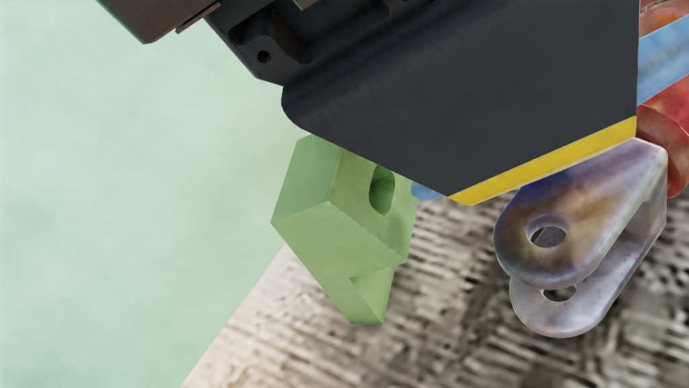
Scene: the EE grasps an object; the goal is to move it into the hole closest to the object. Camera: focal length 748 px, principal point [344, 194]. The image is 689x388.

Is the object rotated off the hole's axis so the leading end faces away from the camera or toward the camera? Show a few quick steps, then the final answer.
If it were straight, the object would be seen about 54° from end-on
It's seen about 67° from end-on
Its tail end leans 67 - 54 = 13° away from the camera, so its leading end points toward the camera
Final answer: Toward
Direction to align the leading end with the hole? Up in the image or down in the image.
Up
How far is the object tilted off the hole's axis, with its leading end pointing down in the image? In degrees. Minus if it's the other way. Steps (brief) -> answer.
Leading end at [412, 193]
50 mm back along its center line: [593, 95]
If it were straight, that would be at [593, 131]
The difference has a component of 34.2 px up in the image
At about 4.61 px/mm, that's 34.2 / 4.61 = 7.4 mm
Its tail end leans asin(7.4 / 50) = 9° that way, so its leading end points down in the image
Final answer: 9
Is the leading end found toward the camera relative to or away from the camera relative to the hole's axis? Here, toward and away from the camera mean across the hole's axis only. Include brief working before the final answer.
Leading end at [412, 193], hole at [382, 189]
Gap along the axis ≈ 4.5 mm
Pushed straight in, it lands at [399, 198]
Its miss has a component of 12.8 px away from the camera
Scale that way ≈ 2.4 px/mm
Offset = 12.8 / 2.4 = 5.3 mm
Final answer: Away
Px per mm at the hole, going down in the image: 3.9
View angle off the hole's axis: 52°
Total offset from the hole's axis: 6.4 mm
